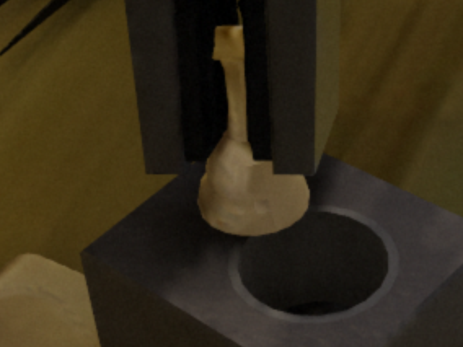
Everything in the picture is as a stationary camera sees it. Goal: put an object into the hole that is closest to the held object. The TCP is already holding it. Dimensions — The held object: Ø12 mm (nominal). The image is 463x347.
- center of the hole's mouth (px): (312, 261)
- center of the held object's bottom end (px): (253, 202)
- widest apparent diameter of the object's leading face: 111 px
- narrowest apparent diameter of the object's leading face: 65 px
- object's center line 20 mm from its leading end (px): (236, 47)
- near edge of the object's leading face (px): (256, 236)
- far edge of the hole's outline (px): (305, 211)
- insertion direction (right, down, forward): [0.20, 0.80, 0.57]
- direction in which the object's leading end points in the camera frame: [0.18, 0.85, 0.49]
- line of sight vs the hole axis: 46°
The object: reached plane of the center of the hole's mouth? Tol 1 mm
yes
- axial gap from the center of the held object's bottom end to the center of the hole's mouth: 0.8 mm
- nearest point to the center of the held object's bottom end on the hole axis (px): (311, 256)
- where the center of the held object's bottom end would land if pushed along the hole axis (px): (254, 207)
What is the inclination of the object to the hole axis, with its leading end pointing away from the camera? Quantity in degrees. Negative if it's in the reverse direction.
-5
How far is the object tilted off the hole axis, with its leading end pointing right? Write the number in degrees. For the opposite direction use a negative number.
0
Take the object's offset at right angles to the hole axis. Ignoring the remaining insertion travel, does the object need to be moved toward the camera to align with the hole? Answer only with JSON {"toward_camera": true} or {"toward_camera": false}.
{"toward_camera": true}
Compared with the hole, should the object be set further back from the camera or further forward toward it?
Further forward
